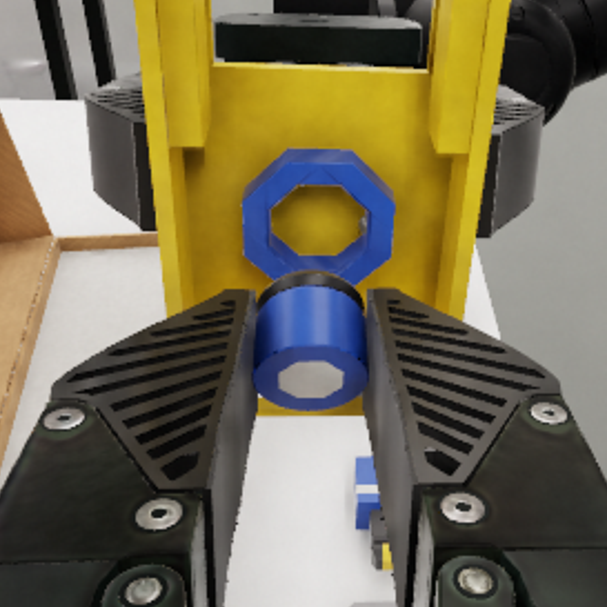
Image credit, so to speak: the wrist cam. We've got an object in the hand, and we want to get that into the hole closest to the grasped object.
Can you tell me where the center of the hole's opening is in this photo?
(318, 231)

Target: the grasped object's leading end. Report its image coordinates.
(310, 300)

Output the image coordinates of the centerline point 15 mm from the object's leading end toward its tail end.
(310, 360)

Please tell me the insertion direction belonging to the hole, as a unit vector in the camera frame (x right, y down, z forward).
[-0.07, -0.52, 0.85]

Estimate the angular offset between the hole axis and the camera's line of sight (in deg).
30 degrees

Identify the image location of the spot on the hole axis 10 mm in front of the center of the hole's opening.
(318, 253)

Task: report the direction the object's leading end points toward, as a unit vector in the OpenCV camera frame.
[-0.06, -0.72, 0.69]

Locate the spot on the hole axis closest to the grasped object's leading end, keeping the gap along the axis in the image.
(320, 303)

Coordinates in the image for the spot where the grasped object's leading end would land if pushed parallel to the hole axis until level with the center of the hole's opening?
(309, 229)

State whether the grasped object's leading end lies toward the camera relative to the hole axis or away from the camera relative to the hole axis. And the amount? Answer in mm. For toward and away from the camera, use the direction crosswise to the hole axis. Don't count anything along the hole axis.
toward, 0.6 mm

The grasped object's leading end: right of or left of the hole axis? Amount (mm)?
left, 2.0 mm

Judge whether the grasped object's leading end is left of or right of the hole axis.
left

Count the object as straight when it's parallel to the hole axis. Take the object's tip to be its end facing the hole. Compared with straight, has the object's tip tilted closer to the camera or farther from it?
Closer to the camera.

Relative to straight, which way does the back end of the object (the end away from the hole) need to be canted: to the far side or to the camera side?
Camera side
